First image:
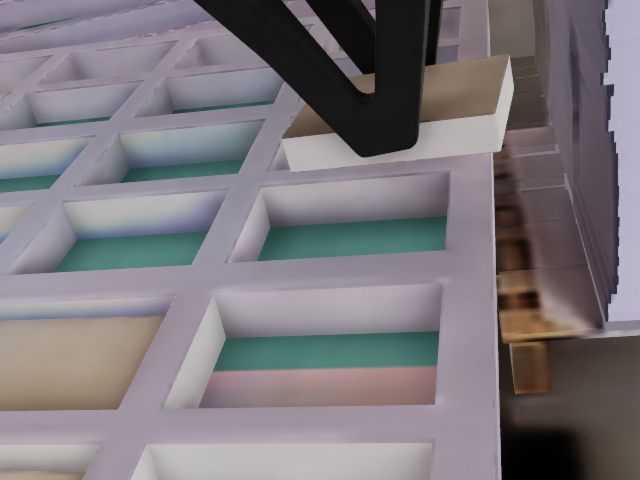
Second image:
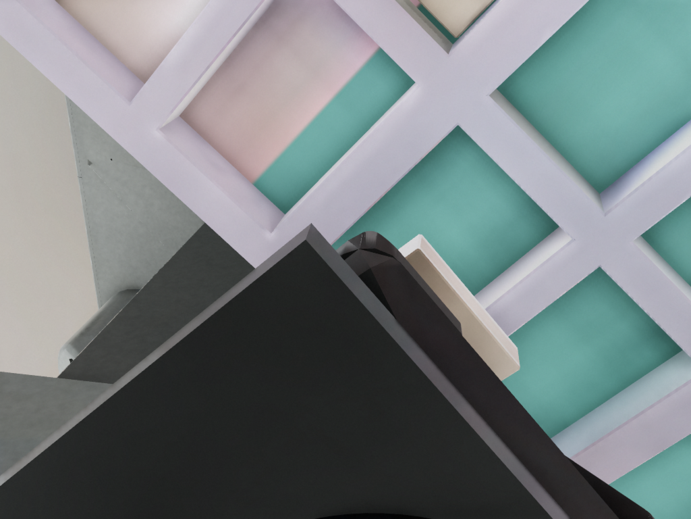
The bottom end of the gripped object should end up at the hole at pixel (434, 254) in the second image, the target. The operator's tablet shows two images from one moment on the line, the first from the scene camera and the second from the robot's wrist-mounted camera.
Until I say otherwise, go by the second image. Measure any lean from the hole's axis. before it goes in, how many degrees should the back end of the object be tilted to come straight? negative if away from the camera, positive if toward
-3.4°

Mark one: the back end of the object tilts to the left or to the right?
right

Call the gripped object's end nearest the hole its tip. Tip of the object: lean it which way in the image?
Right

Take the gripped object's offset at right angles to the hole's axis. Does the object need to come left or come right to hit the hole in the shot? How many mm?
Right, 6 mm

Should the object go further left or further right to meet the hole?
right

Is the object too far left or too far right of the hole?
left

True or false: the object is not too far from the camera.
False

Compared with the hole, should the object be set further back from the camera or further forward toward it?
Further forward

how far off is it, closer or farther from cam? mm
farther, 19 mm

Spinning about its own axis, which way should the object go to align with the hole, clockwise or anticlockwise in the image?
It should go anticlockwise.

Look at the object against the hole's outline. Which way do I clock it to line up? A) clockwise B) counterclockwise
B
